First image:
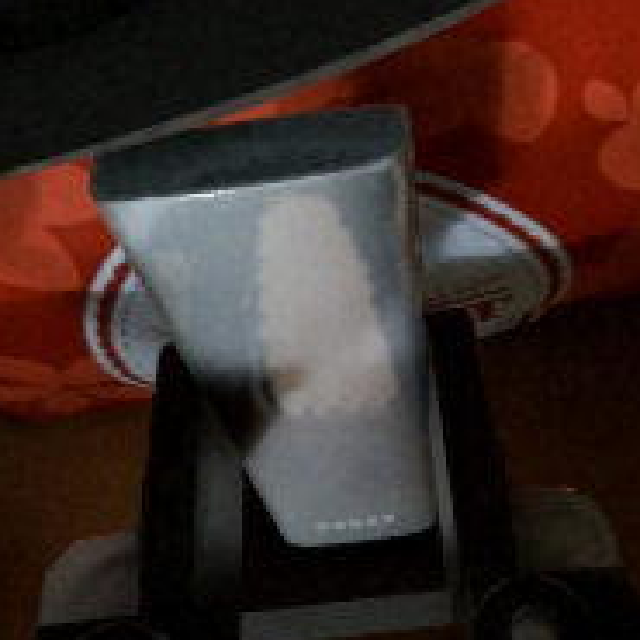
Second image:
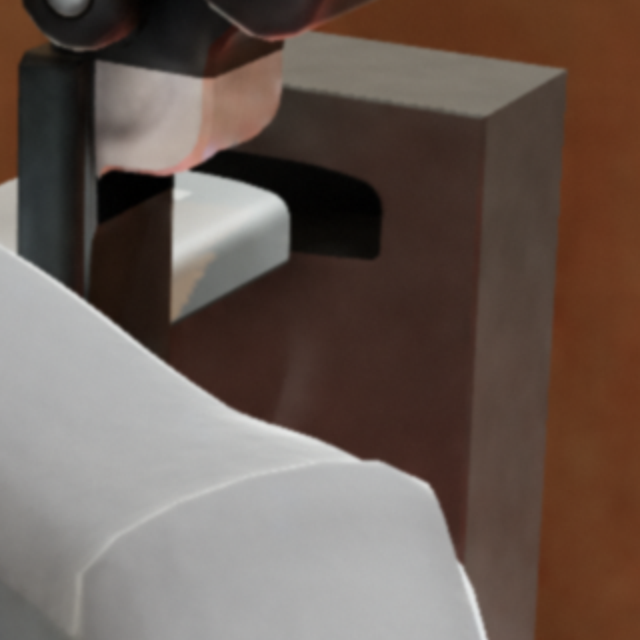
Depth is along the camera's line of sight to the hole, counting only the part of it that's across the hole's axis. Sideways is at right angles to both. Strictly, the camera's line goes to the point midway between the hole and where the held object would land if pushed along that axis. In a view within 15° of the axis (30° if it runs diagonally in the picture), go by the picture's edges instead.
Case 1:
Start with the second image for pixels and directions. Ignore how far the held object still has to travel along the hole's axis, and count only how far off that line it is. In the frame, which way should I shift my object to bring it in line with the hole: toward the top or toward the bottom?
bottom

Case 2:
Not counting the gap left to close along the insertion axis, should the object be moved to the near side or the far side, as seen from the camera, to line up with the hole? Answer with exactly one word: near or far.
near
